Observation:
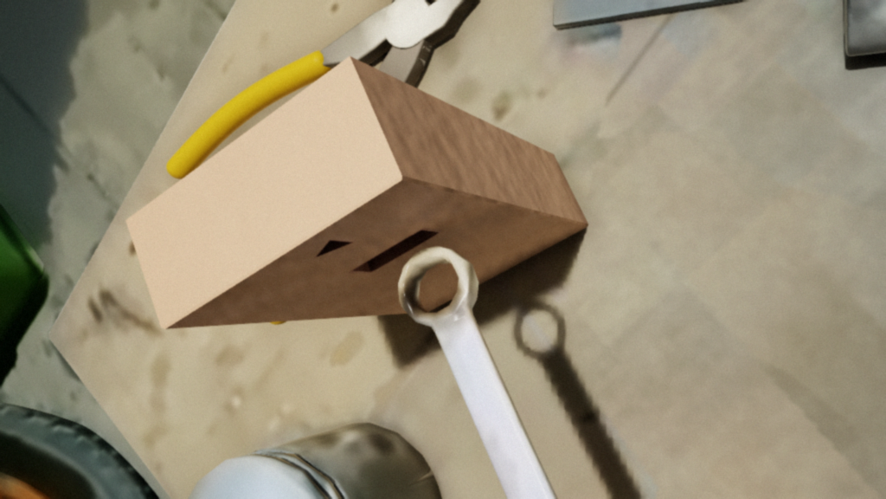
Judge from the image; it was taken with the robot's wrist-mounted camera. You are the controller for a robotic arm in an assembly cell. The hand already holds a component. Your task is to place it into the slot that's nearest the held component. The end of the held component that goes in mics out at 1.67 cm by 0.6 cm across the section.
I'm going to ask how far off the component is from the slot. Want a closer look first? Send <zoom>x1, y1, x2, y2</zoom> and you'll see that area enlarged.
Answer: <zoom>120, 29, 590, 499</zoom>
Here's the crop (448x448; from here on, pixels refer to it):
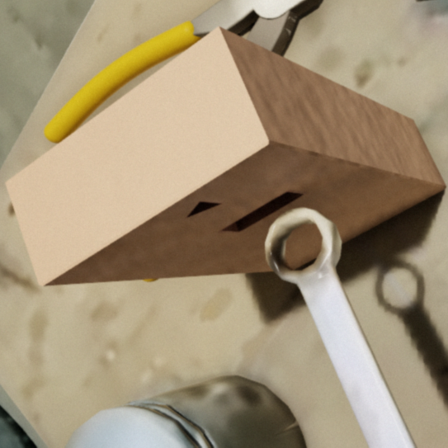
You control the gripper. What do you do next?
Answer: Tilt the component's rear end 8.7° away from the camera, pivoting on its leading end. Turn it 7.1° counterclockwise, as seen from its rear end. Shift the component 5.4 mm left and 2.1 mm away from the camera. Then guide it straight in.
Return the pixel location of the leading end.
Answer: (289, 215)
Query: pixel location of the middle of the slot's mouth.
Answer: (262, 212)
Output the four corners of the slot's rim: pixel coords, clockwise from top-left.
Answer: (219, 231), (286, 191), (304, 194), (240, 231)
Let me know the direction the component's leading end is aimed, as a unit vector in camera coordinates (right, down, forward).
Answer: [-0.39, -0.84, 0.38]
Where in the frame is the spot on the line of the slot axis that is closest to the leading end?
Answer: (268, 226)
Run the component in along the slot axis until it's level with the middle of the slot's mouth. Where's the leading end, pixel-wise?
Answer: (283, 201)
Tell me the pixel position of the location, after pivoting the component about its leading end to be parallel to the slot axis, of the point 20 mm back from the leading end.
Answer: (324, 296)
